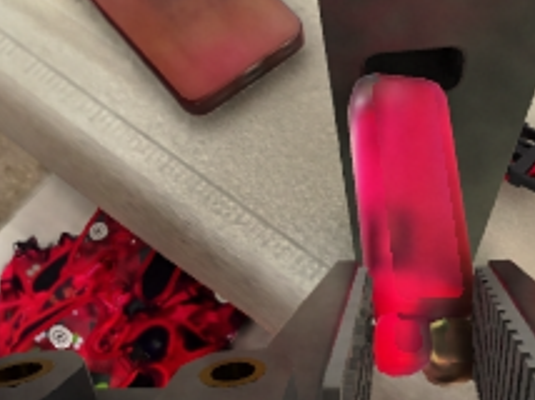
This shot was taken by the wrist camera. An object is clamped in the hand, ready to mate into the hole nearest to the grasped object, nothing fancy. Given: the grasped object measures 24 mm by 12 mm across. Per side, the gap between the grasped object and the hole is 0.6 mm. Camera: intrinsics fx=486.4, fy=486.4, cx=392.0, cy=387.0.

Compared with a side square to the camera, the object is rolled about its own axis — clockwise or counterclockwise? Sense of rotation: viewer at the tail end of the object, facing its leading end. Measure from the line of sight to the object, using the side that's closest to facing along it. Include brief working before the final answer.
Across its leading end, its midline runs from (355, 85) to (433, 92)
Square to the camera, that would run from (355, 96) to (435, 81)
So it's rolled about 19° clockwise
Answer: clockwise
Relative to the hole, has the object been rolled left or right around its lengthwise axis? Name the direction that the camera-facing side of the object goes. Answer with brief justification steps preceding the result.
Across its leading end, its midline runs from (355, 85) to (433, 92)
Matched to the hole, that would run from (354, 92) to (435, 85)
So it's rolled about 13° right
Answer: right
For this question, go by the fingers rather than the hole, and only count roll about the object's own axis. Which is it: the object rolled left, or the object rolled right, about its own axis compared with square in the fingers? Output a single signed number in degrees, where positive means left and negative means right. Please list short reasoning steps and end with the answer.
Across its leading end, its midline runs from (355, 85) to (433, 92)
Square in the fingers, that would run from (354, 93) to (435, 84)
So it's rolled about 14° right
Answer: -14
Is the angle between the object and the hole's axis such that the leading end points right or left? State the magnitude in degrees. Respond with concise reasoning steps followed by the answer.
Leading end at (395, 88)
50 mm back along its center line: (419, 277)
If it were straight, that would be at (420, 276)
The difference has a component of 0.9 px left
At about 4.46 px/mm, that's 0.9 / 4.46 = 0.2 mm
Its tail end leans asin(0.2 / 50) = 0° that way
Answer: 0 degrees
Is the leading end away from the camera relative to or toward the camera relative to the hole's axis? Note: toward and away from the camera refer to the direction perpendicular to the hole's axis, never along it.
toward
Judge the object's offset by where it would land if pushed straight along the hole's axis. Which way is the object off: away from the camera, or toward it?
toward
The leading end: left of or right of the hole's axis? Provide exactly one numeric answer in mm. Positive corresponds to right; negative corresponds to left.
-5.0
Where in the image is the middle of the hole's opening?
(413, 73)
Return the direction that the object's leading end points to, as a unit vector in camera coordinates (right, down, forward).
[-0.11, -0.97, 0.20]
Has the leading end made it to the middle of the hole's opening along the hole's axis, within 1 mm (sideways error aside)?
no
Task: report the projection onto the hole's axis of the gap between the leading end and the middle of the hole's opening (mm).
5.5 mm
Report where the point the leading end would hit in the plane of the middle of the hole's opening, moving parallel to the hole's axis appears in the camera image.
(392, 70)
